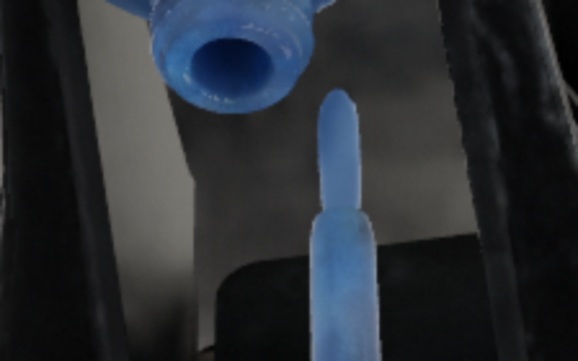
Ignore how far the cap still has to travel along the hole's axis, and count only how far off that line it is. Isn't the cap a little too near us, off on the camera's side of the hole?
No
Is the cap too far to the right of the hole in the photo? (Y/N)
Y
